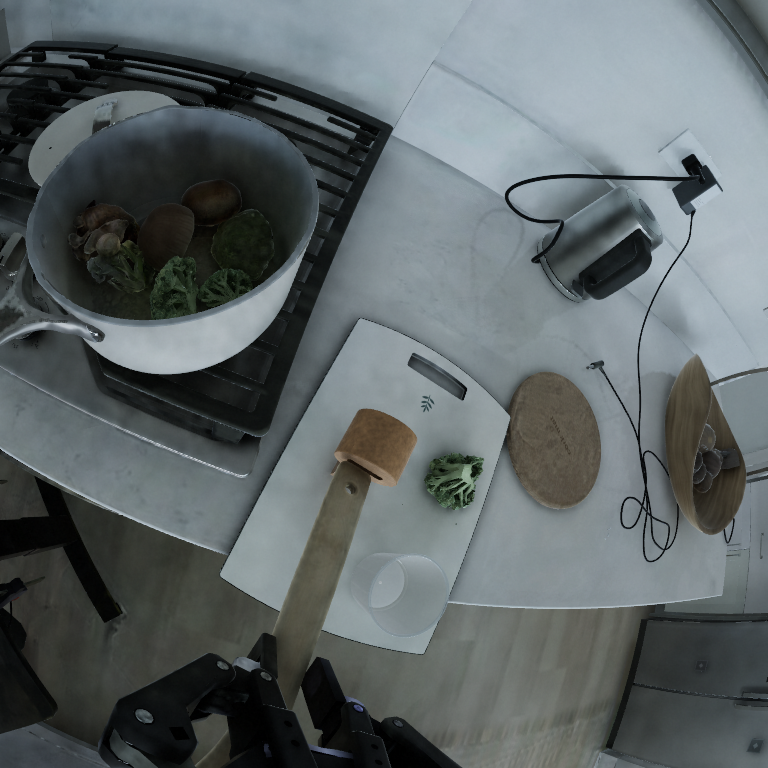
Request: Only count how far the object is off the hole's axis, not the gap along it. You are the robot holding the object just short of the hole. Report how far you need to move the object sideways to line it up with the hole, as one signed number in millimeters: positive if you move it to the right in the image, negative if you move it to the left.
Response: +6 mm
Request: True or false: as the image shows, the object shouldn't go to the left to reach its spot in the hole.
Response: True
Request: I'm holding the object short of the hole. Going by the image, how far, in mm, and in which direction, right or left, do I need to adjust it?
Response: 6 mm, right
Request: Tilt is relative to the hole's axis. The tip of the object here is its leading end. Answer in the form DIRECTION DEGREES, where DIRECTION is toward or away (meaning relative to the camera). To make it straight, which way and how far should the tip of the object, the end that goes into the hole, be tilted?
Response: toward 23
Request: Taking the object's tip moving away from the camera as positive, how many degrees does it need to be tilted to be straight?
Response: -23°
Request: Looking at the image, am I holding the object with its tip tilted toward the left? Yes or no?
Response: Yes
